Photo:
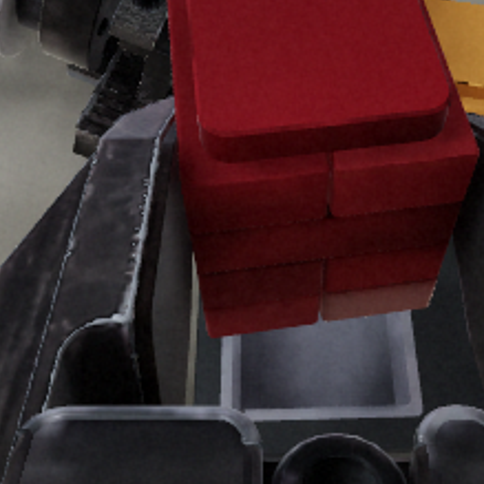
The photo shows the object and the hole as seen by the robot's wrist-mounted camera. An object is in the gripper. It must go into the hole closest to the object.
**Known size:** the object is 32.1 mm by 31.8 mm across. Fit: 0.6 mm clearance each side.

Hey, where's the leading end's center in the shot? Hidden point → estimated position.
[302, 228]

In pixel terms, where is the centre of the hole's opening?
[317, 322]

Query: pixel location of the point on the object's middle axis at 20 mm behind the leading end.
[305, 152]

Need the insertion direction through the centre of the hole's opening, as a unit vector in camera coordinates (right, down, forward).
[0.02, 0.62, 0.78]

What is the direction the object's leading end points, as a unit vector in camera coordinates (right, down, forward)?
[0.00, 0.63, 0.78]

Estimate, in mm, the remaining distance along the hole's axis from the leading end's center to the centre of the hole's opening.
41.4 mm

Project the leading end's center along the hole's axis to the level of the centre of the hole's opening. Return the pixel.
[303, 335]

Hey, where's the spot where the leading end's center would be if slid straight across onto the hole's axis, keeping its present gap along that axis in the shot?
[320, 213]

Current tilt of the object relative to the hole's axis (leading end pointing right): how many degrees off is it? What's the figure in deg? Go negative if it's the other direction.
-1

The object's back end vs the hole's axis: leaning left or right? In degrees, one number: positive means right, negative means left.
1

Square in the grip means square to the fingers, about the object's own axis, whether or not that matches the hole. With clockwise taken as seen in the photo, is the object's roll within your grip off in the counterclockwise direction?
Yes

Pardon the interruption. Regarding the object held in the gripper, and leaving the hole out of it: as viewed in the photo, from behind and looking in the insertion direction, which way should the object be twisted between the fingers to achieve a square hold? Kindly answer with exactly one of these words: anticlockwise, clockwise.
clockwise

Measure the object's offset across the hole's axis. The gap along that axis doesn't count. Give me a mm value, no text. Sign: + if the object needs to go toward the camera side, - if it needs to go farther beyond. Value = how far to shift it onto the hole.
-2.6

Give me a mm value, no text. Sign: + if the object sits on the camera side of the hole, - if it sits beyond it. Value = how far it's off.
2.6

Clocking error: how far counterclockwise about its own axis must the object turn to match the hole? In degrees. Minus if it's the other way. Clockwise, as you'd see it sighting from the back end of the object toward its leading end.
-7

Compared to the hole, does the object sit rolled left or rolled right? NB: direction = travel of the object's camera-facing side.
Right

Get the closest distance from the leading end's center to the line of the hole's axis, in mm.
3.7
